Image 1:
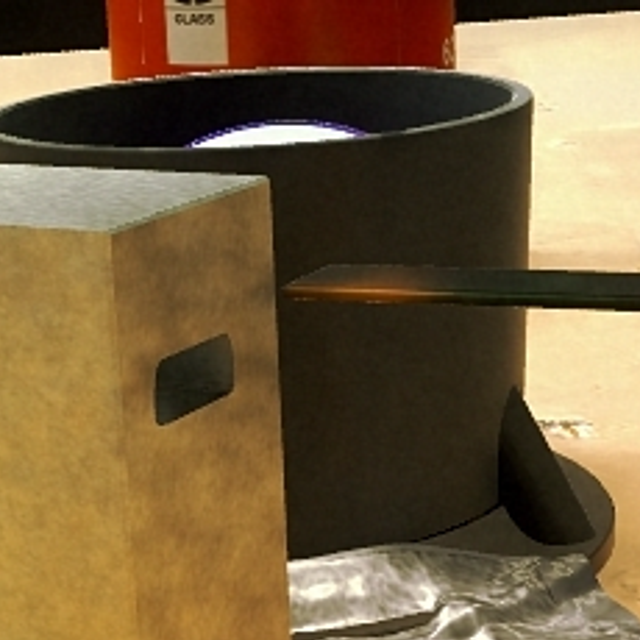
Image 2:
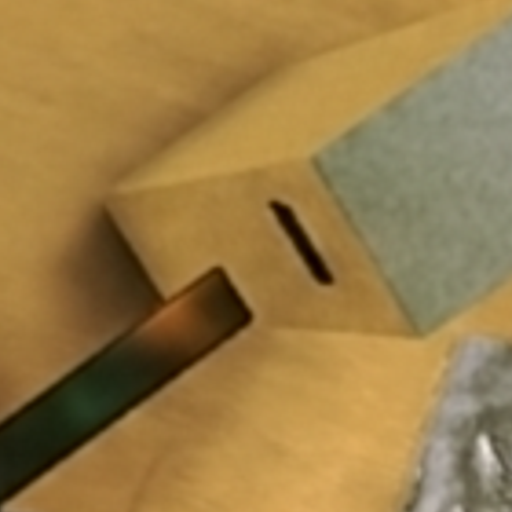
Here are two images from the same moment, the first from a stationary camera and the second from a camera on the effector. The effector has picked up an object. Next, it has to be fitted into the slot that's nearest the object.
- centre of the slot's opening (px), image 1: [194, 378]

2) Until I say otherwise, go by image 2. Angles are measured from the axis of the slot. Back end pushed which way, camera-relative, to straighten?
Away from the camera.
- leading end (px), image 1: [303, 280]
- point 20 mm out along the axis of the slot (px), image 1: [403, 401]
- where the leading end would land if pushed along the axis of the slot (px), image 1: [175, 271]

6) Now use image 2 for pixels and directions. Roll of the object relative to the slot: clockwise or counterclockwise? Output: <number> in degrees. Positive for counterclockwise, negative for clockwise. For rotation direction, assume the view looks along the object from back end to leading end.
2

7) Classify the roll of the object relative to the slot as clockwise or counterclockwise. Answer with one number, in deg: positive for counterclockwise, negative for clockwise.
2
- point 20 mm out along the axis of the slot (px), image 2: [162, 339]
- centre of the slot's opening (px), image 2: [301, 243]

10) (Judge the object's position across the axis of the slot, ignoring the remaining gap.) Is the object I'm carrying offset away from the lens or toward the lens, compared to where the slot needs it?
It's offset toward the lens.

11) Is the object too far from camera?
No
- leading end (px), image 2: [238, 290]
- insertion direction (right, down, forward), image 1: [-0.81, -0.14, 0.56]
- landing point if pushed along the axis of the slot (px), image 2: [329, 227]
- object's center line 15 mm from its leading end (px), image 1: [474, 283]

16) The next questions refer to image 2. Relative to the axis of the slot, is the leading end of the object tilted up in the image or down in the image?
up
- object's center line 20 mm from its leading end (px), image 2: [97, 395]

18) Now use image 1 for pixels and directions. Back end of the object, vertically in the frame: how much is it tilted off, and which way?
3°, up

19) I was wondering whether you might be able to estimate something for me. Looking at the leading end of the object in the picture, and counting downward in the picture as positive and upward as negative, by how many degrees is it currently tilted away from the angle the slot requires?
+3°
